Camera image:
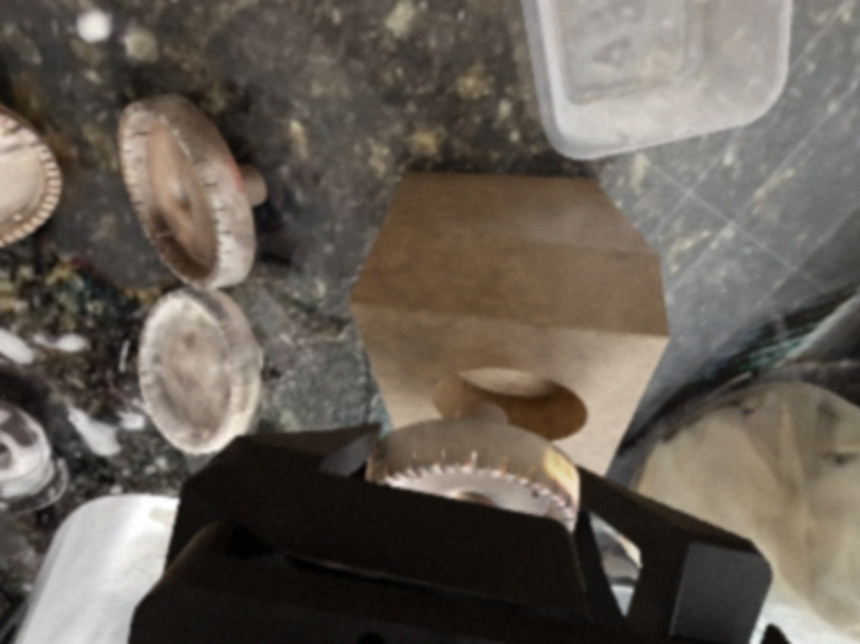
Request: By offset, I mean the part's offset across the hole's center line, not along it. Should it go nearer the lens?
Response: No
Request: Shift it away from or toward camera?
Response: Away
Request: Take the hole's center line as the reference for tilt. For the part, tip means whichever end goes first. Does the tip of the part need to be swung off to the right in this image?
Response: Yes.
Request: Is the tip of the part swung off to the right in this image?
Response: No.
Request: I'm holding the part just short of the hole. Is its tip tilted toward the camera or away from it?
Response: Away from the camera.
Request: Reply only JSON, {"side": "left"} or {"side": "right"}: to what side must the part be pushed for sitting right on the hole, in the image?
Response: {"side": "right"}
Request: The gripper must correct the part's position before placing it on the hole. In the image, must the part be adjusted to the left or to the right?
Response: To the right
